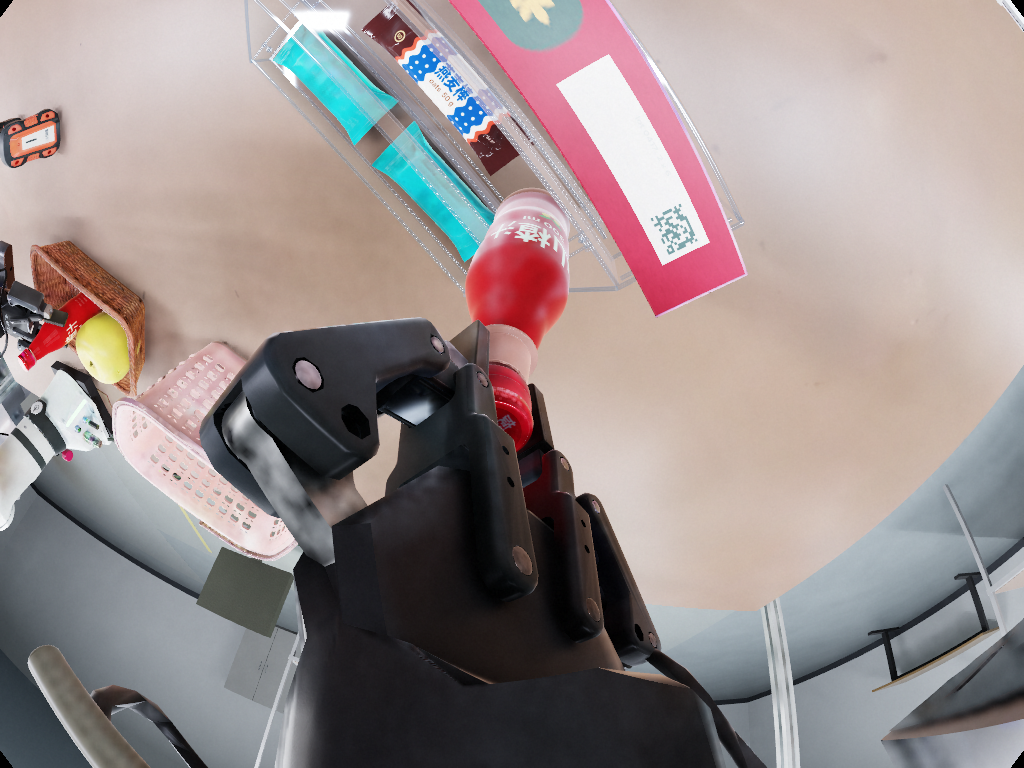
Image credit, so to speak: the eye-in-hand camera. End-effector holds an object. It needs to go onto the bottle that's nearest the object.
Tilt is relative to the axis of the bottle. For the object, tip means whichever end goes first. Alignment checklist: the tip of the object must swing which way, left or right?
right
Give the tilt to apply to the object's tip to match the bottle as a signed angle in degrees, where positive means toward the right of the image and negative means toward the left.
+7°
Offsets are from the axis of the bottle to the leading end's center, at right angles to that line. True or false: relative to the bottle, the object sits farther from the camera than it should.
True
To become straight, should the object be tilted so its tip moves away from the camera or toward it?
It should be tilted so its tip moves toward the camera.
